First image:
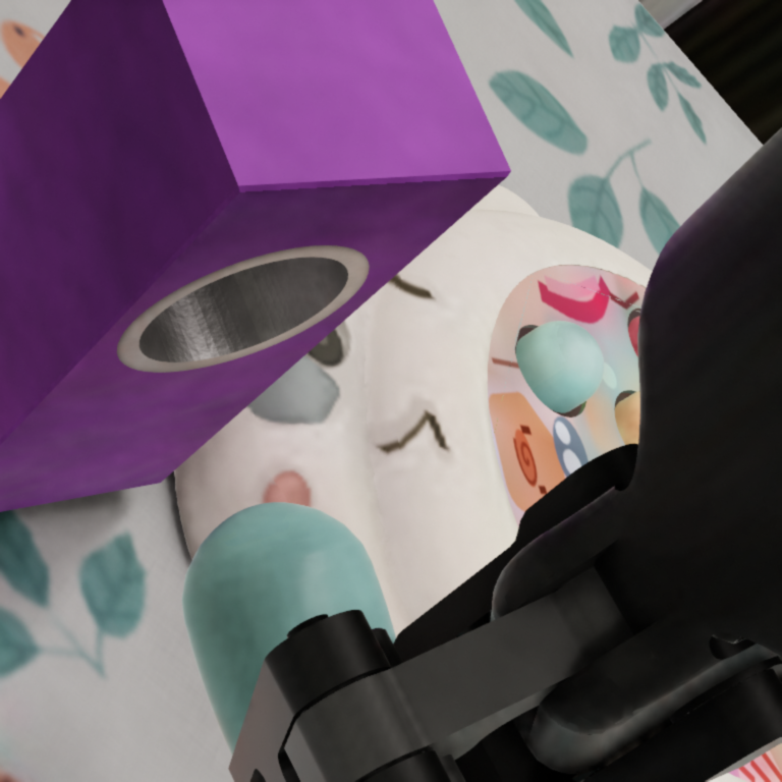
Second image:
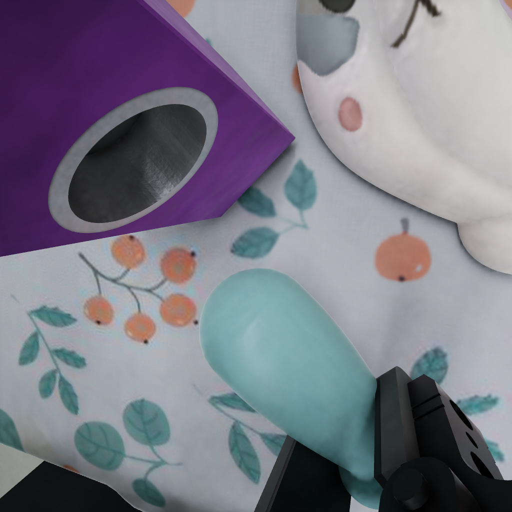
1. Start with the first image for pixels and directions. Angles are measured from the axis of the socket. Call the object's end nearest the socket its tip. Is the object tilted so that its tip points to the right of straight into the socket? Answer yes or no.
yes
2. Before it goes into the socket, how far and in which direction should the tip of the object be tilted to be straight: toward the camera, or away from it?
6° away from the camera
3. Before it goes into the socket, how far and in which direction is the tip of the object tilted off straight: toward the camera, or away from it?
6° toward the camera
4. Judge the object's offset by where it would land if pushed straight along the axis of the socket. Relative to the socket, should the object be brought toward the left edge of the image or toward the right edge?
It should be brought toward the right edge.
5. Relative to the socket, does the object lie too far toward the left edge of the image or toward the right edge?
It lies too far toward the left edge.
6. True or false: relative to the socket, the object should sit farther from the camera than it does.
True
